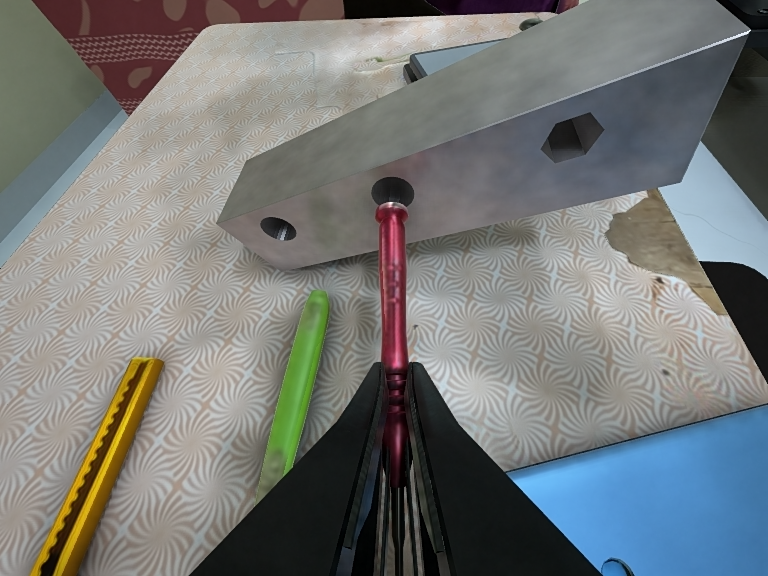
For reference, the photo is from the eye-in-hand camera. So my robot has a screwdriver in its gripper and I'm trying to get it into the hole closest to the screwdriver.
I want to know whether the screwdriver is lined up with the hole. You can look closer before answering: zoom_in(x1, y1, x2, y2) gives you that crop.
zoom_in(300, 140, 500, 340)
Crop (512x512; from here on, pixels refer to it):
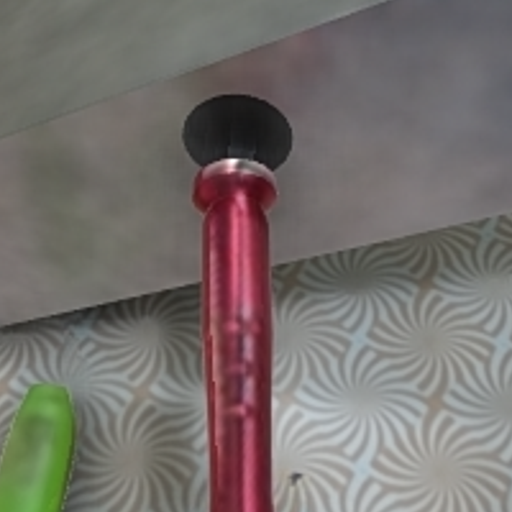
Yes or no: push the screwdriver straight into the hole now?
No. Swing the screwdriver's rear end 6° to the left and 6° toward the viewer, pivoting on its leading end. Move the screwdriver 2.0 mm toward the viewer. Then push it straight in.
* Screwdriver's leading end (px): [234, 181]
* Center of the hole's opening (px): [237, 139]
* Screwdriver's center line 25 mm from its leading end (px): [237, 318]
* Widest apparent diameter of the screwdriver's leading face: 84 px
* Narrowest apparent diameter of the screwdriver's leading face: 53 px
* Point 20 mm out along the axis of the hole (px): [227, 234]
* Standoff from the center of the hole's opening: 7.3 mm
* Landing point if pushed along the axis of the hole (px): [237, 149]
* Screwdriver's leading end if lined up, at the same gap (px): [234, 172]
